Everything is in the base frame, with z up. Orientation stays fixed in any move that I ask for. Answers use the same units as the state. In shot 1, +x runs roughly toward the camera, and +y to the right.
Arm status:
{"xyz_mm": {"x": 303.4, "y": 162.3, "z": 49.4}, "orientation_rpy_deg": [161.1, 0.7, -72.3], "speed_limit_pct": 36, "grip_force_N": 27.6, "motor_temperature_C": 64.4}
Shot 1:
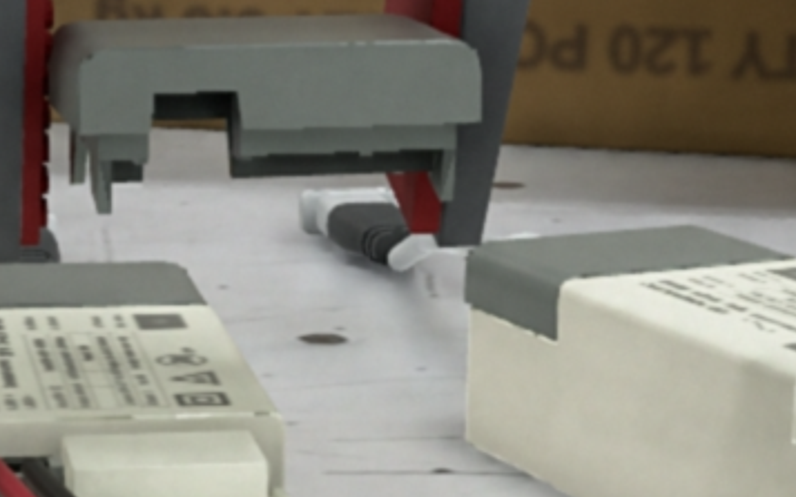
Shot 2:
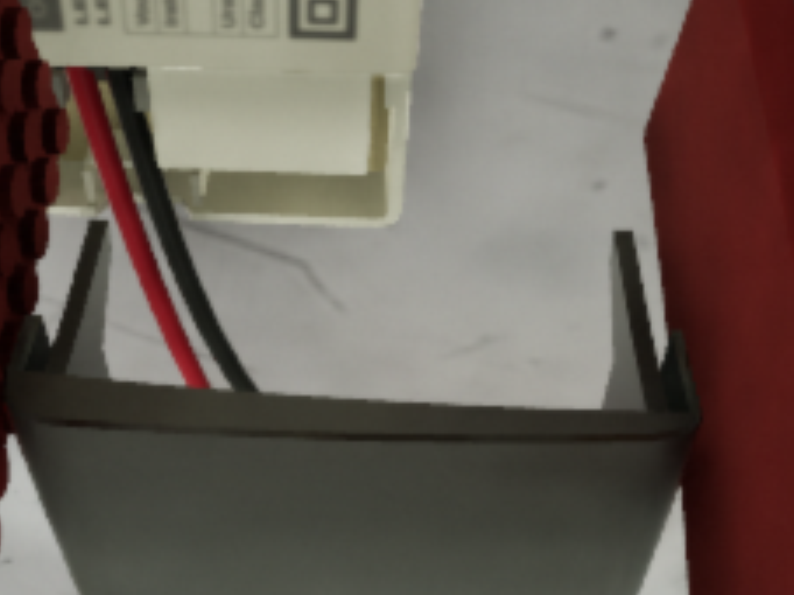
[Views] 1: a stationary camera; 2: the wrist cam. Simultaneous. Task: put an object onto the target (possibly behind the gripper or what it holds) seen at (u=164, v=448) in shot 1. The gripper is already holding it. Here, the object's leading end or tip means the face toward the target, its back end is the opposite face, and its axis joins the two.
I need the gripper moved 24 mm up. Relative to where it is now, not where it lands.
{"x": 0.0, "y": 0.0, "z": 24.0}
